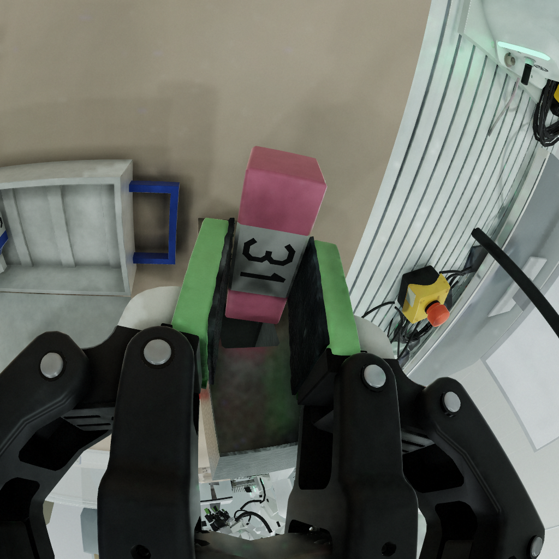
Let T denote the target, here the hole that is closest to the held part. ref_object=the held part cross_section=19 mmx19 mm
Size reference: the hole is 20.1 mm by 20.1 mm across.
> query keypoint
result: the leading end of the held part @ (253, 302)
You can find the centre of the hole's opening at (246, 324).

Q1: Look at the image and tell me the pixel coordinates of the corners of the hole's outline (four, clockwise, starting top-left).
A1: (216, 303), (267, 303), (280, 345), (222, 348)

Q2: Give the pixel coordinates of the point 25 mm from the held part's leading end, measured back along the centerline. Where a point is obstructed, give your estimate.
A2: (265, 249)

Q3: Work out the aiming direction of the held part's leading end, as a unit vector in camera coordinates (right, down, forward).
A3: [-0.22, 0.70, 0.68]

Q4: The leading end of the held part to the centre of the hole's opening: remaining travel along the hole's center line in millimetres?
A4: 2.9 mm

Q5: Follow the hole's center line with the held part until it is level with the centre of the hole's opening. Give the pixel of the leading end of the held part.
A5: (251, 307)

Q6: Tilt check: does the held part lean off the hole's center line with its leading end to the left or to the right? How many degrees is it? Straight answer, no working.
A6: 1.3 degrees right

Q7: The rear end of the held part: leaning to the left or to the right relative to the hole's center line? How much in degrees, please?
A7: 1.3 degrees left

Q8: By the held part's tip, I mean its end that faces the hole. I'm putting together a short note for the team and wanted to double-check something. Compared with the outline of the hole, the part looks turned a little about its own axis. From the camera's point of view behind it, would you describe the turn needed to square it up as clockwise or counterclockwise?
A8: Counterclockwise

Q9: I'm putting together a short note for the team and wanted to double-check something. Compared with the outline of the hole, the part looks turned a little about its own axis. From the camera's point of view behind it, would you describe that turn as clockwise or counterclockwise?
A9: Clockwise

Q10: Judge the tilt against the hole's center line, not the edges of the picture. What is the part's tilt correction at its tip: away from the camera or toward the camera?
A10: The tip needs 4.8° toward the camera.

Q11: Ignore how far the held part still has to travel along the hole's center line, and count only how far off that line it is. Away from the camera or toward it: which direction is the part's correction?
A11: Toward the camera.

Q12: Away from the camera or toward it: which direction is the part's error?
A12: Away from the camera.

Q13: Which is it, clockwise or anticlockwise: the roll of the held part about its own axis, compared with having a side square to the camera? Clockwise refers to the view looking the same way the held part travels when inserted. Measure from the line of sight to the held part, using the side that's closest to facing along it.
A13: Anticlockwise

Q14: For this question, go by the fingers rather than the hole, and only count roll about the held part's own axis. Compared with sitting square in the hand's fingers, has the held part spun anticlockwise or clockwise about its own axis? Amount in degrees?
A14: 0.4 degrees anticlockwise
